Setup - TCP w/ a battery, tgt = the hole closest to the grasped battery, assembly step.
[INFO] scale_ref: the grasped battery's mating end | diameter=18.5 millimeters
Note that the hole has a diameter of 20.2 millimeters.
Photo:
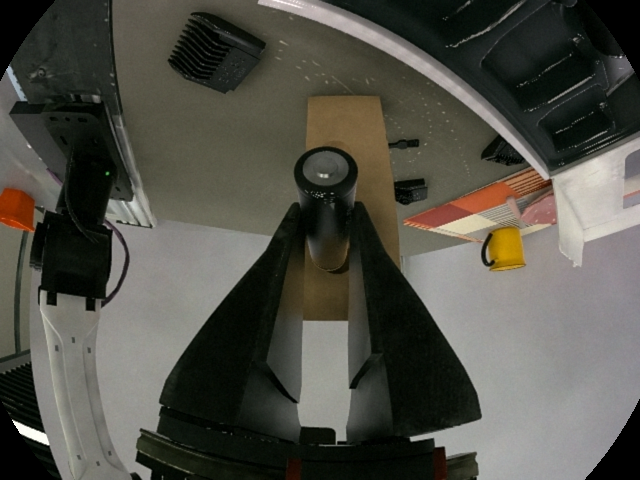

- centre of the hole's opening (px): (337, 255)
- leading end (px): (328, 254)
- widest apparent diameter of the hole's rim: 38 px
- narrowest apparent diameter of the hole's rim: 37 px
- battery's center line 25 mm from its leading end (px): (327, 233)
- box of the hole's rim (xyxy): [318, 236, 355, 274]
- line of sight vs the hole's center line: 11 degrees
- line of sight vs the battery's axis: 21 degrees
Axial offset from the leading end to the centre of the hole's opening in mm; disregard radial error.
Unclear when looking along the axis: probably 0 to 14 mm. A look from the side would help.
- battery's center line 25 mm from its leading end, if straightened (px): (326, 242)
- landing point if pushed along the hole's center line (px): (328, 255)
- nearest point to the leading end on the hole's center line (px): (337, 254)
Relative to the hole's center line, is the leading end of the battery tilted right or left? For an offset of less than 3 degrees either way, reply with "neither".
neither
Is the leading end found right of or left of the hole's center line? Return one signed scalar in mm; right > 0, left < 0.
-4
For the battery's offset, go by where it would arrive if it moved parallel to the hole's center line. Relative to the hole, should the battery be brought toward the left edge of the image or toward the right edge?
It should be brought toward the right edge.
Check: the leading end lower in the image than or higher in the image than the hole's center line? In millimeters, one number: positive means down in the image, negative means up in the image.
0
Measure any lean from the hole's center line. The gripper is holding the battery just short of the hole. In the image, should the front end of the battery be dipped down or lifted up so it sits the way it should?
up
